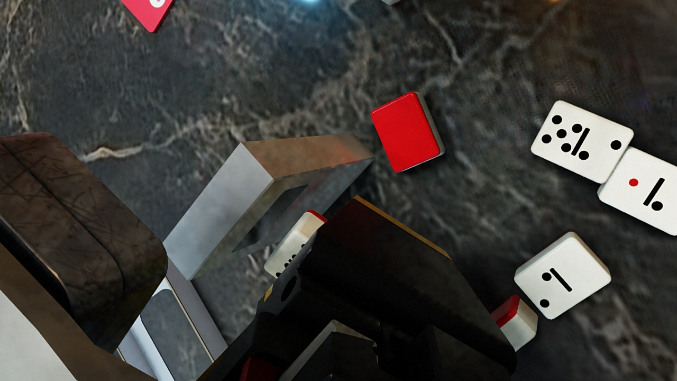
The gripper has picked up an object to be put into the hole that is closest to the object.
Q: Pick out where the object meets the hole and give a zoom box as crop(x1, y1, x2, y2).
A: crop(190, 150, 320, 280)
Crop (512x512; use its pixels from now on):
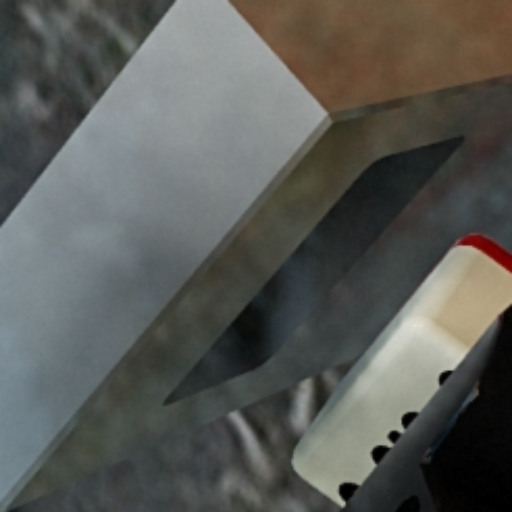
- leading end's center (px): [373, 347]
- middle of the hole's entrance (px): [314, 270]
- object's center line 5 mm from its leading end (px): [418, 379]
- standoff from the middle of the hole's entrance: 9.0 mm
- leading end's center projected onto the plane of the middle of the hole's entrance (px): [310, 273]

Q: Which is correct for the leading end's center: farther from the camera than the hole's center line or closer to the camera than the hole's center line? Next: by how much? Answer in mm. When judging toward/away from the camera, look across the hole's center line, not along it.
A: 0.0 mm

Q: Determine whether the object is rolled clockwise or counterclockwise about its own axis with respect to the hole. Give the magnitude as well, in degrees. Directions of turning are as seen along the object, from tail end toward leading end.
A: 21° counterclockwise

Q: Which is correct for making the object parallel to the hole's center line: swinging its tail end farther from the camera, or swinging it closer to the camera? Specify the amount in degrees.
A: 14° closer

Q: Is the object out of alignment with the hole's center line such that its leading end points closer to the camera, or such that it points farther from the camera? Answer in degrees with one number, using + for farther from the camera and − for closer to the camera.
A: -14
